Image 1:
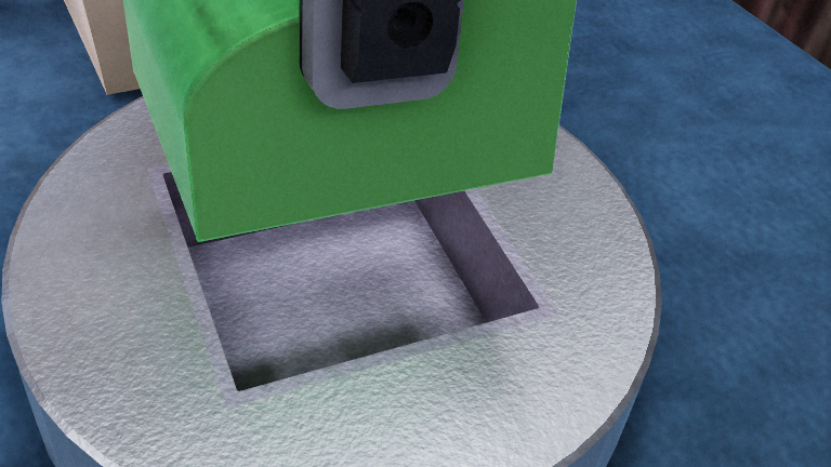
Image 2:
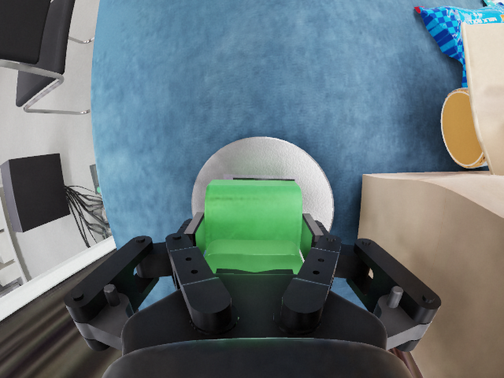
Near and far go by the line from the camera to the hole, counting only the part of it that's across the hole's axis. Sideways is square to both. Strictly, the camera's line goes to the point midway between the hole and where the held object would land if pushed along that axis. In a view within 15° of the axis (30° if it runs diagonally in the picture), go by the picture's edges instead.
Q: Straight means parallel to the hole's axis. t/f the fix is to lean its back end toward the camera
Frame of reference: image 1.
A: true

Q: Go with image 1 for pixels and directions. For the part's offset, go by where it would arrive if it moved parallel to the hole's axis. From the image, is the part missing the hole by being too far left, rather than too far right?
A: Yes

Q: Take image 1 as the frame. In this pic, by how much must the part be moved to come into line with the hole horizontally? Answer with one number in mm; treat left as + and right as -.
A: -4 mm

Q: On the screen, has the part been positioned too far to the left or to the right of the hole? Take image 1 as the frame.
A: It has been positioned too far to the left.

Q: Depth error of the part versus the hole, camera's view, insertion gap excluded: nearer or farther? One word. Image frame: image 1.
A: nearer

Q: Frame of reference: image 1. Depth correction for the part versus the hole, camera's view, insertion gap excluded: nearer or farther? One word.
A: farther

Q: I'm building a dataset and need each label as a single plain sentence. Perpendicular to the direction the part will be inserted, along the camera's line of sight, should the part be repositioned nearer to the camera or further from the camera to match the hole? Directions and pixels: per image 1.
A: It should be repositioned further from the camera.

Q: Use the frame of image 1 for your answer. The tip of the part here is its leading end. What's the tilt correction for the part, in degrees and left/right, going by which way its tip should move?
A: 2.0° left

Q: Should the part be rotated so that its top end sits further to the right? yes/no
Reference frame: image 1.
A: yes

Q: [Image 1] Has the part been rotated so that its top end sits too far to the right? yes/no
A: no
